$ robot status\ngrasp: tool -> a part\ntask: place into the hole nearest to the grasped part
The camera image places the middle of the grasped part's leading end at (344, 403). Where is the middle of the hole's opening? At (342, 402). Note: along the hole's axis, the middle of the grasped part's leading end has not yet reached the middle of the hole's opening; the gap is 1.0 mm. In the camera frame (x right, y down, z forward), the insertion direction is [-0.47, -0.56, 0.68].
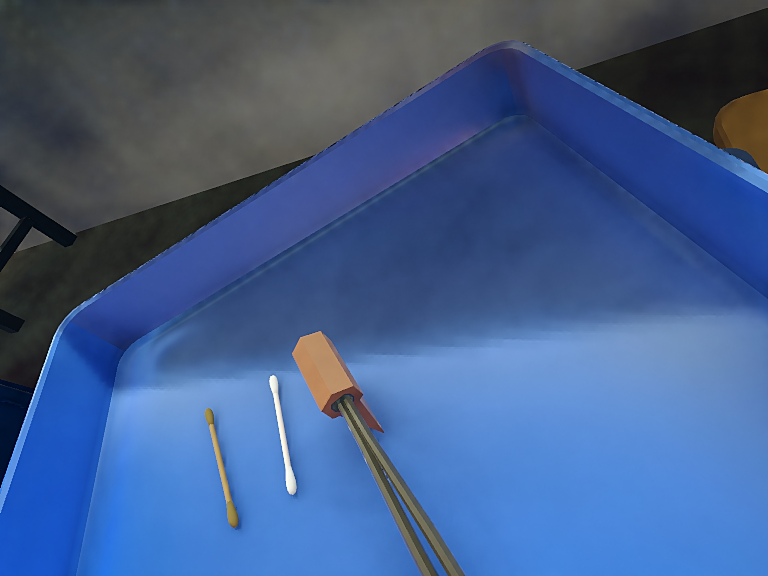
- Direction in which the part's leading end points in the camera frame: [-0.49, -0.59, 0.64]
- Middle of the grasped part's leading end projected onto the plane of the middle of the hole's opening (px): (343, 401)
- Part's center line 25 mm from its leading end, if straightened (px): (373, 454)
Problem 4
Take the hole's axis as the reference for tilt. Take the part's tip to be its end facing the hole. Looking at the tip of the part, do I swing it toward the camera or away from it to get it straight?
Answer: Away
